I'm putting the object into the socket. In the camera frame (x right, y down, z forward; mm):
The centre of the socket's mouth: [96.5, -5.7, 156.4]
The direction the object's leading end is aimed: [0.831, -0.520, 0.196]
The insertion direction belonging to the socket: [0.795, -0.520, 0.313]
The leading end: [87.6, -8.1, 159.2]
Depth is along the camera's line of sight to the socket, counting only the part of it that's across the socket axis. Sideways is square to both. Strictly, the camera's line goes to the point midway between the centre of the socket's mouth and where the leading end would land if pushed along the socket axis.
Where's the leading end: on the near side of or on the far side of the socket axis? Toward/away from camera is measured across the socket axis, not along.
Far side
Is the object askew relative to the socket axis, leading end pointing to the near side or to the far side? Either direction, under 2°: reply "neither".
Near side
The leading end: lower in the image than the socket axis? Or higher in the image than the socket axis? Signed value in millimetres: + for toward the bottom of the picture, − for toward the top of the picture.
-8.1
